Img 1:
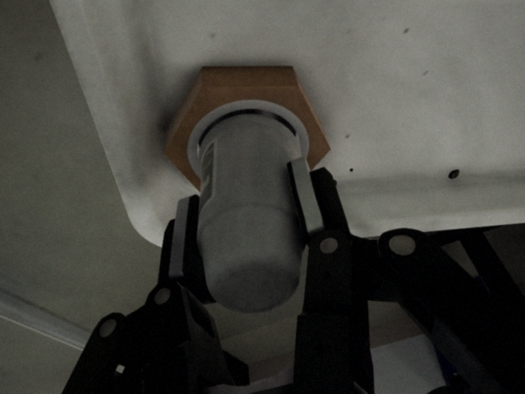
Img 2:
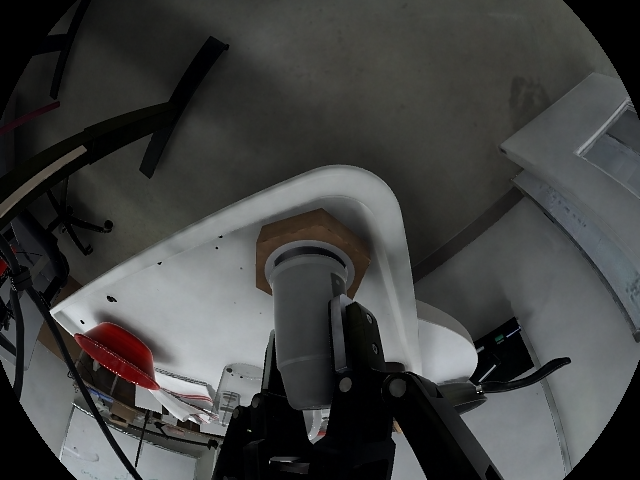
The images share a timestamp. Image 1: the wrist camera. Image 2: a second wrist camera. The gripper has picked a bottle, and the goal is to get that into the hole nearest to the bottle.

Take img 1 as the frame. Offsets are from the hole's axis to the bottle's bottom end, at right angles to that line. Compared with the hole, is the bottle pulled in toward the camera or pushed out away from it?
Pushed out

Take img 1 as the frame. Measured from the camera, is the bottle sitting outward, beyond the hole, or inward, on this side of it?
Outward

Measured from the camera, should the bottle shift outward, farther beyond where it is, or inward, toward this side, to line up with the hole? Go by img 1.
Inward

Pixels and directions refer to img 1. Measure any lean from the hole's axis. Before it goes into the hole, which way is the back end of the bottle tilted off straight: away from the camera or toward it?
The back end is tilted 9° toward the camera.

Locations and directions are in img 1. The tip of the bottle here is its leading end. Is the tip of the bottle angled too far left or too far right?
Too far right

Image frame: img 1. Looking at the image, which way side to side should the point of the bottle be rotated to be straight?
Left
